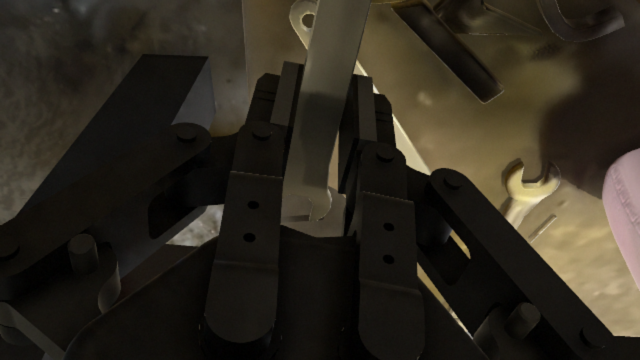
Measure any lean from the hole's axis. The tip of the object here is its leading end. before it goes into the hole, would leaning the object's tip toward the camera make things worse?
no

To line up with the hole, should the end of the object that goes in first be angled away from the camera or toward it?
toward

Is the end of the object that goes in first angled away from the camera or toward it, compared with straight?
away

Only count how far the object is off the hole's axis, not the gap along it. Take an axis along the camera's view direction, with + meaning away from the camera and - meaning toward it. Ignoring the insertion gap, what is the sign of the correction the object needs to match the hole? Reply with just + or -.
+

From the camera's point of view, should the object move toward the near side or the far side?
Toward the far side.

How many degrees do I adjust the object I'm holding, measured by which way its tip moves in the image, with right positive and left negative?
16°

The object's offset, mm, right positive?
1.1 mm

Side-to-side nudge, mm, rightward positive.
-1.1 mm

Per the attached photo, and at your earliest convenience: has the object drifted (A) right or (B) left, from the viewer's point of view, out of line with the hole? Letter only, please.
A
